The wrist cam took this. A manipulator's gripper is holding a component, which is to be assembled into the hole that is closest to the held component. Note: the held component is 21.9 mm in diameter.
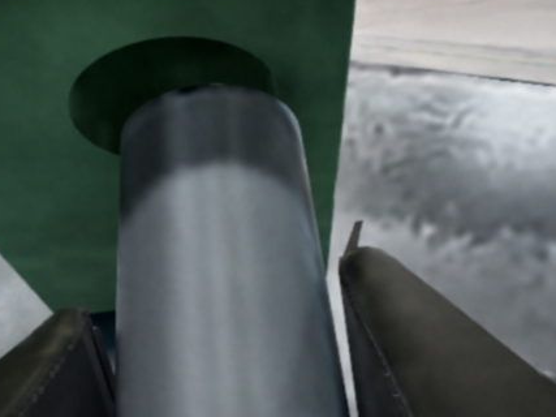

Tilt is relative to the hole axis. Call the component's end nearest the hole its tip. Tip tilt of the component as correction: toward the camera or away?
As correction, the tip should be tilted 6° toward the camera.
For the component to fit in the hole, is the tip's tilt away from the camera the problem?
Yes
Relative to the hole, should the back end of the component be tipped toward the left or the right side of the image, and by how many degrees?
Toward the right side, 2 degrees
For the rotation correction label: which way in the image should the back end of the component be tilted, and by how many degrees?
Right, 2°
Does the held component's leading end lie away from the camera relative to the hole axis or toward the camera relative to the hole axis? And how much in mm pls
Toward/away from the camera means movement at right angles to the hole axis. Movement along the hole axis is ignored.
Away, 0.3 mm
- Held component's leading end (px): (211, 138)
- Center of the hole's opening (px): (175, 107)
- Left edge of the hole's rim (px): (69, 117)
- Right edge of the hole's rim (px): (278, 97)
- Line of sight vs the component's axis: 51°
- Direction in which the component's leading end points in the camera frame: [-0.10, -0.80, 0.60]
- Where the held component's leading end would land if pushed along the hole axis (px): (207, 105)
